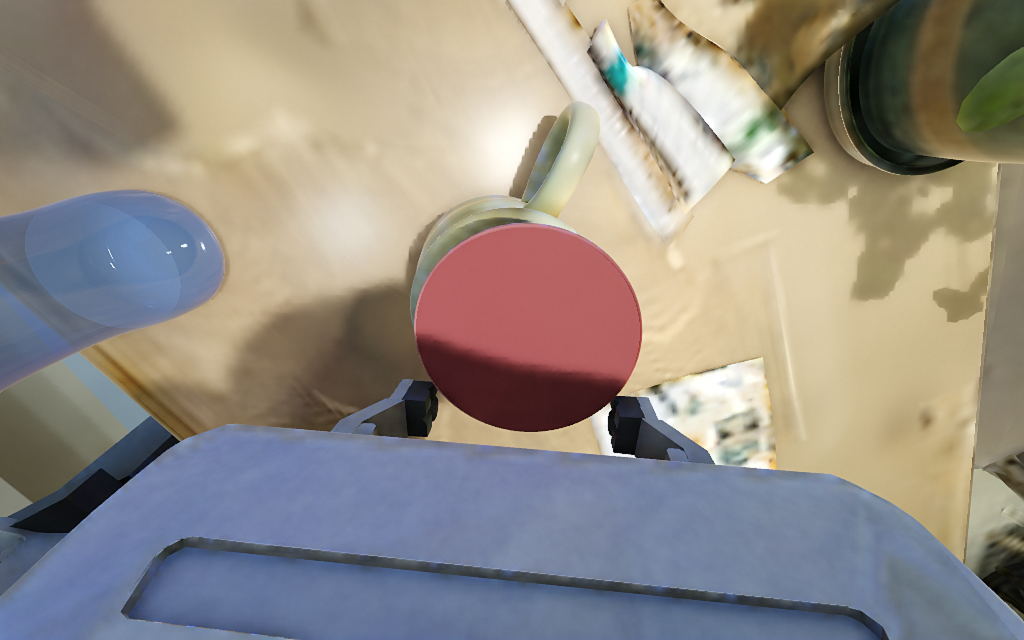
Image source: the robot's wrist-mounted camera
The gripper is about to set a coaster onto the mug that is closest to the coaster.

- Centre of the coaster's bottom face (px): (525, 336)
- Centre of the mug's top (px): (512, 314)
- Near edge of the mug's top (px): (478, 222)
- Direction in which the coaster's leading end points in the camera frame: [0.08, -0.38, 0.92]
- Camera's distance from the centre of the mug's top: 18.4 cm
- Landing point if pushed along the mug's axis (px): (513, 306)
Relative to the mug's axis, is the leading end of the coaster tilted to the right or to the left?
Right
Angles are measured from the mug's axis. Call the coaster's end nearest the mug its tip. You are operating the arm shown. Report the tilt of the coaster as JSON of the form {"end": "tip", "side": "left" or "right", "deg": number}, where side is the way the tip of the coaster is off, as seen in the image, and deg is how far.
{"end": "tip", "side": "right", "deg": 12}
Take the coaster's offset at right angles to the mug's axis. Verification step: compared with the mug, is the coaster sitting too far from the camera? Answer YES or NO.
NO
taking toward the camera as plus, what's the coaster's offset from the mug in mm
+3.8 mm
